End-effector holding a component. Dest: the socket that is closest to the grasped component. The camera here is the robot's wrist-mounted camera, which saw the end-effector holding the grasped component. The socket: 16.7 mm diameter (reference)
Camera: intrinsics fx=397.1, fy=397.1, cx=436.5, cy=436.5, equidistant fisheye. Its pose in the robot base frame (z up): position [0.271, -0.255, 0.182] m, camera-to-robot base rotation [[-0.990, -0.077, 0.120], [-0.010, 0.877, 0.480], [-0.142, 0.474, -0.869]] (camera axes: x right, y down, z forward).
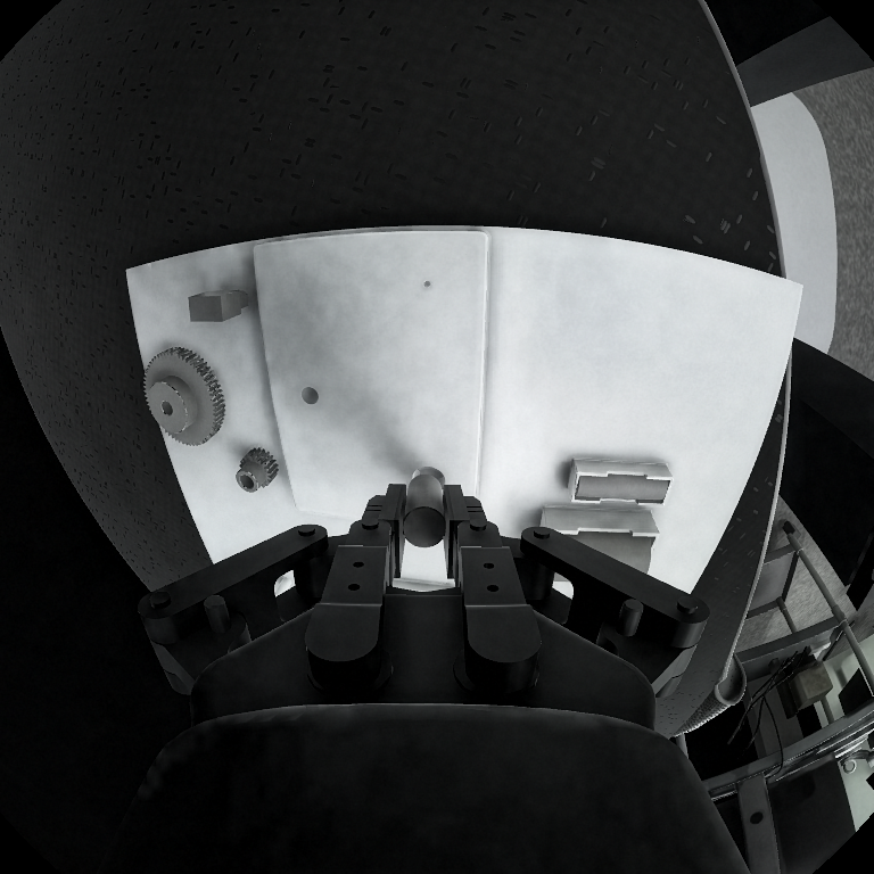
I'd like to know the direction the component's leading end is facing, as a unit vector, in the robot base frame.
[0.16, 0.35, -0.92]
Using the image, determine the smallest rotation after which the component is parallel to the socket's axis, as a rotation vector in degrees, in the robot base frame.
[-20, 9, 0]
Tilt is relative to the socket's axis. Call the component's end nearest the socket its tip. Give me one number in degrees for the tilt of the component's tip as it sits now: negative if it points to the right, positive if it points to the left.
+4°
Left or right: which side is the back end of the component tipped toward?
Right
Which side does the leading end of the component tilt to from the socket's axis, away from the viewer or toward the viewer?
away
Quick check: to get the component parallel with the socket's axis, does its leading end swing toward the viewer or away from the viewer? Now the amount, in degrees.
22° toward
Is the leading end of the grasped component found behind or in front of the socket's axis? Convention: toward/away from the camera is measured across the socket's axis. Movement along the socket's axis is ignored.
in front
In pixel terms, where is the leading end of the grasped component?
(424, 490)
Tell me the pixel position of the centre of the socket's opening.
(428, 480)
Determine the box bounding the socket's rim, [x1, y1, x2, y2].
[412, 466, 445, 494]
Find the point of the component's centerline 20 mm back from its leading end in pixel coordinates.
(424, 503)
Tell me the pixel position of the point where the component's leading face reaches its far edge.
(420, 505)
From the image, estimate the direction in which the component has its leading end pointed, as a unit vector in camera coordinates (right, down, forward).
[-0.03, -0.15, 0.99]
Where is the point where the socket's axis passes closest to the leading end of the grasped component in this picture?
(424, 494)
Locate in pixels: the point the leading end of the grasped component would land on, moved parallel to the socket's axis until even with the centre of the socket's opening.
(428, 476)
